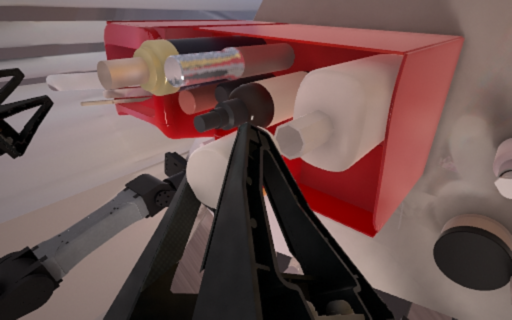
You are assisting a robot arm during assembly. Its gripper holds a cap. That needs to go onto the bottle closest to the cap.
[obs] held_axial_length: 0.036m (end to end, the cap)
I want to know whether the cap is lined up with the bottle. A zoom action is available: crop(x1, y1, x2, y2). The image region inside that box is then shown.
crop(170, 50, 370, 250)
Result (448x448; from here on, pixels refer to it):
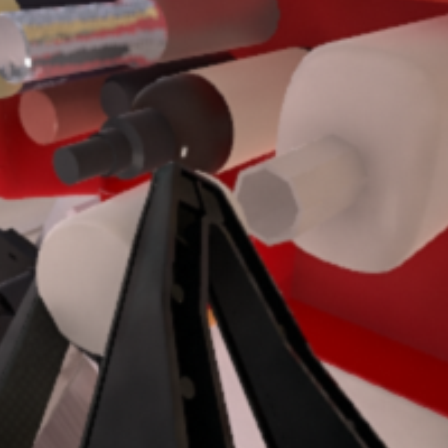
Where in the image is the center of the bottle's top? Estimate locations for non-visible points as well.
[266, 204]
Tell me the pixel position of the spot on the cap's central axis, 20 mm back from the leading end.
[142, 260]
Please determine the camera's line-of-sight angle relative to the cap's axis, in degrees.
32.2
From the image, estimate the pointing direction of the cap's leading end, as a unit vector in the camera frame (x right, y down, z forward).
[0.45, -0.30, 0.84]
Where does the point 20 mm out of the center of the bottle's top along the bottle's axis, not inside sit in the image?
[215, 230]
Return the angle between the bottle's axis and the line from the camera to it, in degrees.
38.5
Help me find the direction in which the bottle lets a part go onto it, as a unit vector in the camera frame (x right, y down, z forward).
[0.63, -0.32, 0.70]
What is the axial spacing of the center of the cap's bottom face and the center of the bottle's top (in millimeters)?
28.1
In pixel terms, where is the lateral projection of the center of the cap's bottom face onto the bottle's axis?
[191, 242]
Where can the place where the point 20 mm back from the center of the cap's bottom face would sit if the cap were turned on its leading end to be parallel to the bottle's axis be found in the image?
[123, 263]
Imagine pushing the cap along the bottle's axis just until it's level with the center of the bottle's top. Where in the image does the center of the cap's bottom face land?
[266, 193]
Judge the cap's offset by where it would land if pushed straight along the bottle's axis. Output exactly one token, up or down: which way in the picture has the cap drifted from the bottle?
up
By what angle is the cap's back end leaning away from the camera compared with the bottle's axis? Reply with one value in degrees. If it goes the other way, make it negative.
-12.8
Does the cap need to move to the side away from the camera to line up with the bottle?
Yes
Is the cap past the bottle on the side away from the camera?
No
